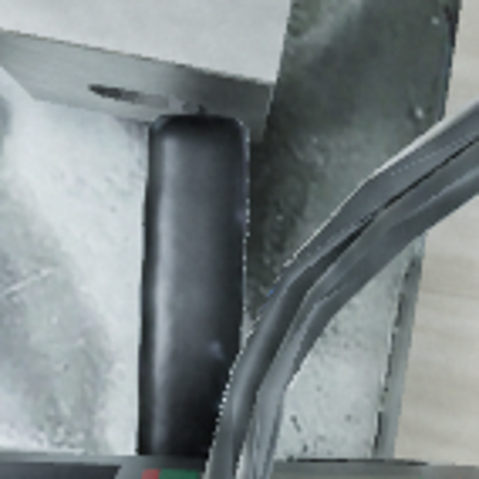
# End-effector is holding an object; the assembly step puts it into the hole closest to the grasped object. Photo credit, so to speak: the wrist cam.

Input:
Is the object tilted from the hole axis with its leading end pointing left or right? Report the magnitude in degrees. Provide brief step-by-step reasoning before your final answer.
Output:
Leading end at (198, 115)
50 mm back along its center line: (189, 367)
If it were straight, that would be at (151, 362)
The difference has a component of 38.6 px right
At about 5.01 px/mm, that's 38.6 / 5.01 = 7.7 mm
Its rear end leans asin(7.7 / 50) = 9° that way, so its leading end points left
Answer: 9 deg left
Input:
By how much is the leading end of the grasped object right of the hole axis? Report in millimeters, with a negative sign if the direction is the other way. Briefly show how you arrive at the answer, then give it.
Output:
Leading end at (198, 115), hole at (148, 100)
Gap along the axis ≈ 3.5 mm
Pushed straight in, it lands at (202, 98)
Its miss has a component of 52.5 px right
Scale that way ≈ 4.92 px/mm
Offset = 52.5 / 4.92 = 10.7 mm
Answer: +10.7
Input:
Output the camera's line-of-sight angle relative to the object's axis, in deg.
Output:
77
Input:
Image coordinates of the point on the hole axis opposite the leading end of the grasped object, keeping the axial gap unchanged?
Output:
(145, 116)
